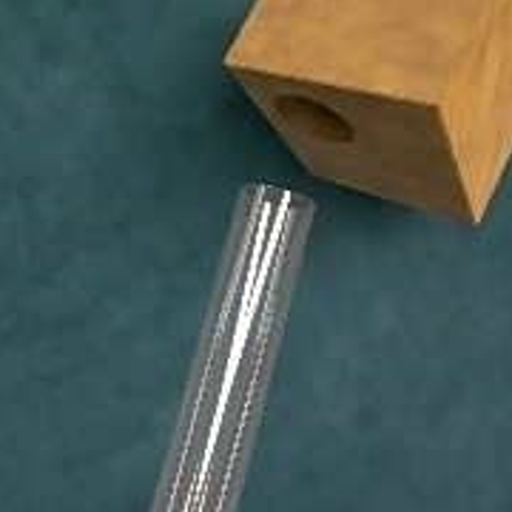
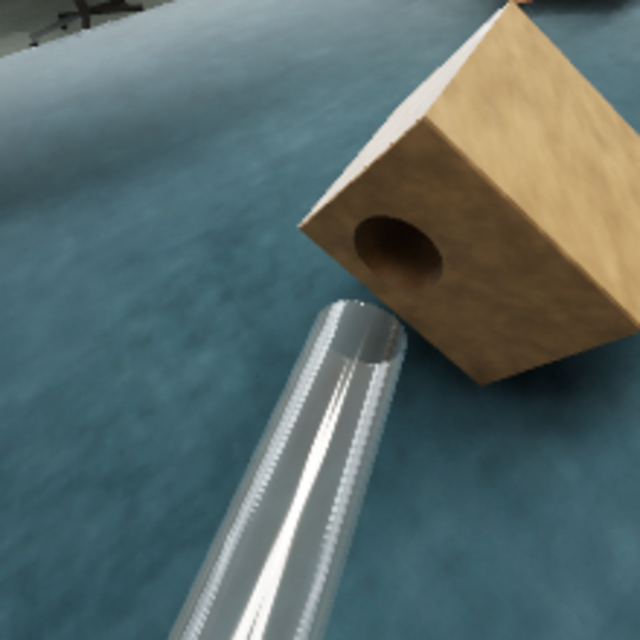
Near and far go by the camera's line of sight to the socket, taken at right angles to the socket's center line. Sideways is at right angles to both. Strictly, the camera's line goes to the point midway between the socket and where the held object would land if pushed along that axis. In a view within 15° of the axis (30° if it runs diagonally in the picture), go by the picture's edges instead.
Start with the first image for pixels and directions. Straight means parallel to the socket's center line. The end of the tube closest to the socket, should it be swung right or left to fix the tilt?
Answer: It should be swung right.
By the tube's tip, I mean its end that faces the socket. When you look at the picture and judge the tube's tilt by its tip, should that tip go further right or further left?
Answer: The tip should go further right.
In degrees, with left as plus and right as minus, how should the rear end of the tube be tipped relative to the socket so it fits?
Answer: +12°
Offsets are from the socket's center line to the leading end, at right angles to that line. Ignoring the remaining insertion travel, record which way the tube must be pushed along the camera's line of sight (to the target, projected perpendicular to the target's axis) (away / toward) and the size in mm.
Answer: Toward, 2.5 mm
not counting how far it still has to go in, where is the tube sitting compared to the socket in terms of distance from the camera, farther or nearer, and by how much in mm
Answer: farther, 2.5 mm
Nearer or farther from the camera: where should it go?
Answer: nearer
